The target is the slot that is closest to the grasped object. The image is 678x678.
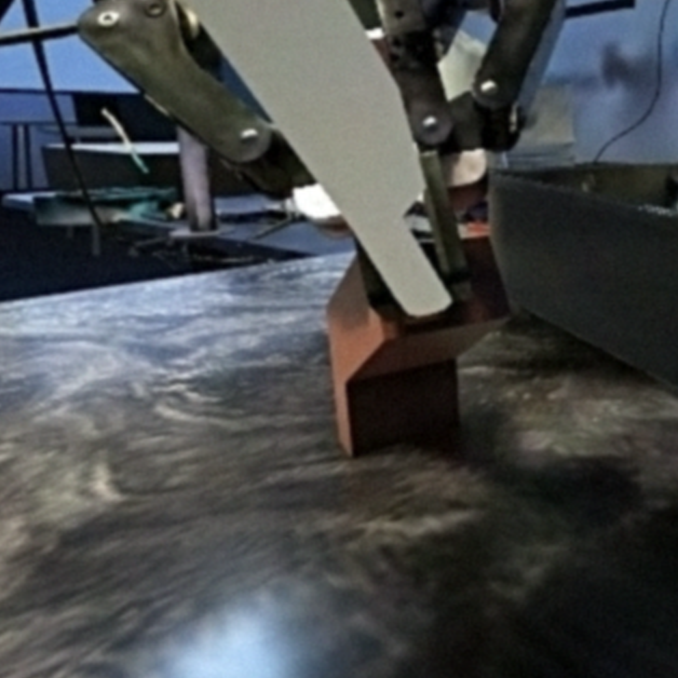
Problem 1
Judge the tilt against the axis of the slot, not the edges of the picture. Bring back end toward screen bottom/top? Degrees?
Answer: Toward screen top, 6°
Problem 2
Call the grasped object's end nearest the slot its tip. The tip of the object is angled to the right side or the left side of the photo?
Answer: It is angled to the right side.
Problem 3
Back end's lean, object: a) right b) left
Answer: b
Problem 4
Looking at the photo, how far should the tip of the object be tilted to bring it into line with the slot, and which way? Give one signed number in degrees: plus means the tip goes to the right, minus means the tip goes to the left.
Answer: -23°
